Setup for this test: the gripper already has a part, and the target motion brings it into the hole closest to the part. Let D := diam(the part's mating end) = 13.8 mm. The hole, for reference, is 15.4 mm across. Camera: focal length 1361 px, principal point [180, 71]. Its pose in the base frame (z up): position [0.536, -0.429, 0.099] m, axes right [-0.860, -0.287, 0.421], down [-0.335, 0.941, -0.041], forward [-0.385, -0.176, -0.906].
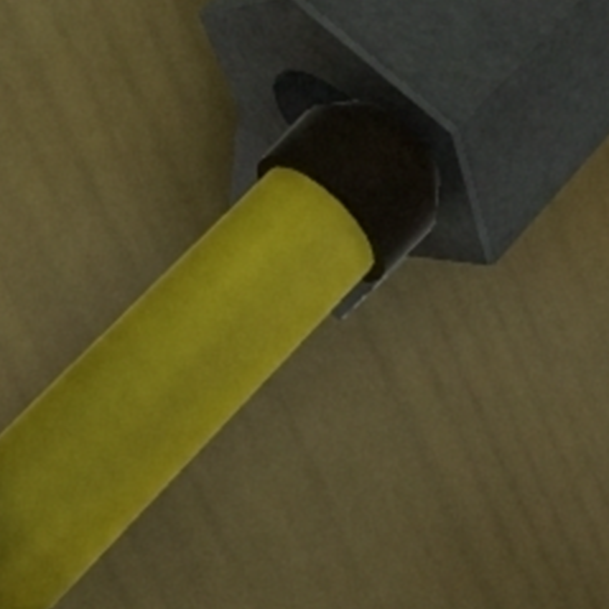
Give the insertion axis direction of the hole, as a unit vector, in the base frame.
[-0.51, -0.86, 0.00]

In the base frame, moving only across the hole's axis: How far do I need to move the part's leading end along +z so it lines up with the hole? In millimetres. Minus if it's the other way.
-9.9

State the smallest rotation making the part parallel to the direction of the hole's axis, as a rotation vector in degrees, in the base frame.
[-1, 1, 1]

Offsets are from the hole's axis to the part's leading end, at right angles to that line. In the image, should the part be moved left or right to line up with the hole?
Left

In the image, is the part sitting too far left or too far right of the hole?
Right

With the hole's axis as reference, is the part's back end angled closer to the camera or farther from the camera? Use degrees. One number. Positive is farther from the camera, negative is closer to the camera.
-1

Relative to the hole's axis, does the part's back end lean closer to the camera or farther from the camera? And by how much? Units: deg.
1 degree closer

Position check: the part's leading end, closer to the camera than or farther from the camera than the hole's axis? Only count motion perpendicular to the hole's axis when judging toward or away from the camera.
closer

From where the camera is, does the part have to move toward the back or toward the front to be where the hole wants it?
back

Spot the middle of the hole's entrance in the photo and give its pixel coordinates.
[338, 136]

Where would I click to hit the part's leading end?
[390, 146]

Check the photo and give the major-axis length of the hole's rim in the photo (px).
173

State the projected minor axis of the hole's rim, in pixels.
68

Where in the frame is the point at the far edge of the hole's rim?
[316, 159]

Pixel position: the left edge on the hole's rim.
[275, 75]

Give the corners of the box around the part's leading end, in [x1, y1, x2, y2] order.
[336, 91, 448, 201]

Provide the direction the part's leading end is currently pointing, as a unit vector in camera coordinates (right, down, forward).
[0.69, -0.62, 0.37]

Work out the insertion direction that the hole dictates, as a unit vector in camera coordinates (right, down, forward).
[0.69, -0.64, 0.35]

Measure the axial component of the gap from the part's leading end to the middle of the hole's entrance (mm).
1.3

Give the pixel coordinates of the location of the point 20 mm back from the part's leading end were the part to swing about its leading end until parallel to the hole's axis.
[227, 315]

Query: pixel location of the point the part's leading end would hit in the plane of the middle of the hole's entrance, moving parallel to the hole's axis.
[400, 136]
